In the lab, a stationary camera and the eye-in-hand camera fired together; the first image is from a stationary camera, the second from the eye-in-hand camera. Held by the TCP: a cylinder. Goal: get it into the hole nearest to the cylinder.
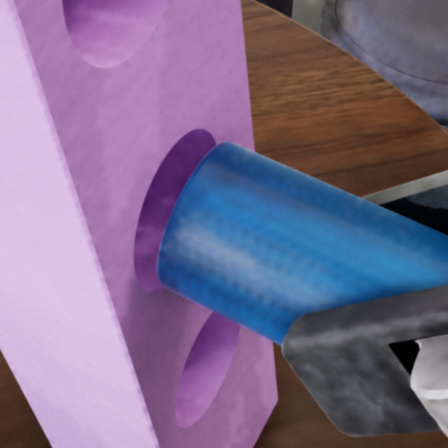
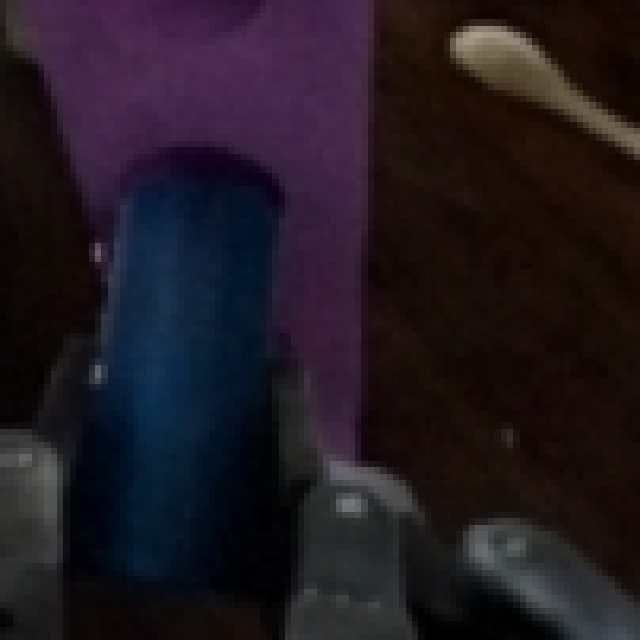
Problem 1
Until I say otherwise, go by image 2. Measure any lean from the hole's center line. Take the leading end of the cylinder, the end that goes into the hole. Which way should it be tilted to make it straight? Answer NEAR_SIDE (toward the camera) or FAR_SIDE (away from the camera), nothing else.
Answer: FAR_SIDE
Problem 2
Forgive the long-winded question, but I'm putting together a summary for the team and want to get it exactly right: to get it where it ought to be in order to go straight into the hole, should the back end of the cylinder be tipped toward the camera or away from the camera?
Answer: Toward
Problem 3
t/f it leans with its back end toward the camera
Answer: false
